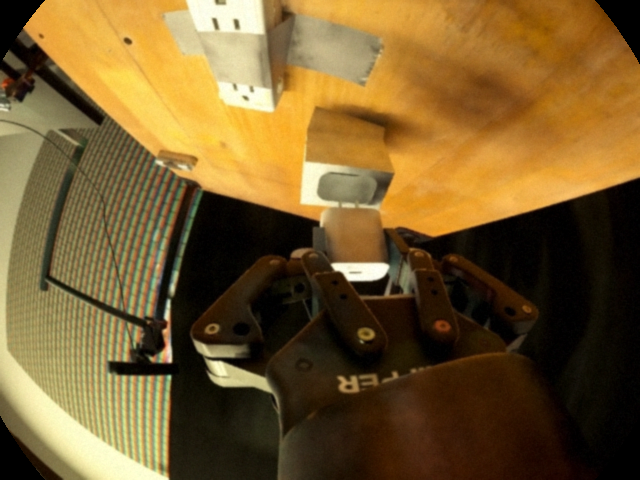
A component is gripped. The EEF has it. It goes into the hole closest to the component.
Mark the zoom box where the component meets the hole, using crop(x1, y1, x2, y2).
crop(270, 160, 410, 300)
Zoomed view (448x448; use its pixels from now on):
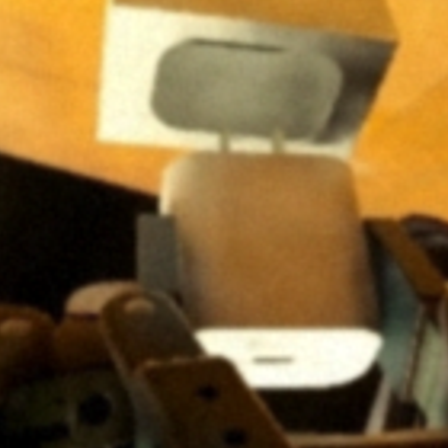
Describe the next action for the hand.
Tilt the component's tail end 5° nearer to the camera, pivoting on its leading end. Roll it 4° clockwise, as seen from its tail end. Shift the component 9.2 mm nearer to the camera. Then guide it straight in.
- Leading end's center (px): (249, 133)
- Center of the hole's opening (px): (245, 92)
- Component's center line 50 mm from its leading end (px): (269, 326)
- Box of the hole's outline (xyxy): [151, 39, 342, 140]
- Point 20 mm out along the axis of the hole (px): (253, 155)
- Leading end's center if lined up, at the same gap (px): (247, 104)
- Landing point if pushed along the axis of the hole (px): (248, 121)
